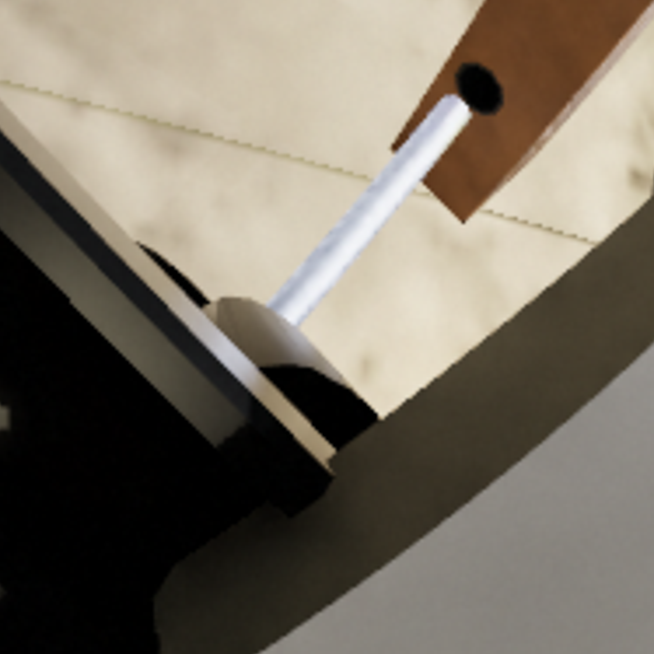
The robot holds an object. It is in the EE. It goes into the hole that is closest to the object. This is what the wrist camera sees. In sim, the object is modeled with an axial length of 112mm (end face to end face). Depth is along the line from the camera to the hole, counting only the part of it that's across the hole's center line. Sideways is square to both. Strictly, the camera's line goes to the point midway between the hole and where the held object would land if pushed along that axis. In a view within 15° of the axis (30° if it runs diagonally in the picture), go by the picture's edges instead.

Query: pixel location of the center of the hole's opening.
(479,89)
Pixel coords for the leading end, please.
(456,107)
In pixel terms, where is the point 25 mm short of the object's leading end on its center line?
(380,201)
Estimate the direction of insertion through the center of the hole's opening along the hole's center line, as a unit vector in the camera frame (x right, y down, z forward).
[0.76, -0.51, 0.41]
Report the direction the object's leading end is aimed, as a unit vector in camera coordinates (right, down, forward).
[0.66, -0.65, 0.38]
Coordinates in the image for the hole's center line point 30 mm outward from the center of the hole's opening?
(376,170)
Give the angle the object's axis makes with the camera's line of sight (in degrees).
51
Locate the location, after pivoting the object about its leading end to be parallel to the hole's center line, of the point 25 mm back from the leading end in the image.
(366,179)
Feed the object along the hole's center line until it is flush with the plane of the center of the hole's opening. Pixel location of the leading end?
(484,85)
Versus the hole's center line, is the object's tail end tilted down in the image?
Yes
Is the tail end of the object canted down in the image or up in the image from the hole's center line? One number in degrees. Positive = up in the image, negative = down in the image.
-10
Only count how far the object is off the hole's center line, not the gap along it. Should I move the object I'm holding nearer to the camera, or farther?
I should move it farther.
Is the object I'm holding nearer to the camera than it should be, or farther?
It's nearer than it should be.
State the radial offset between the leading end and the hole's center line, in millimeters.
1.5
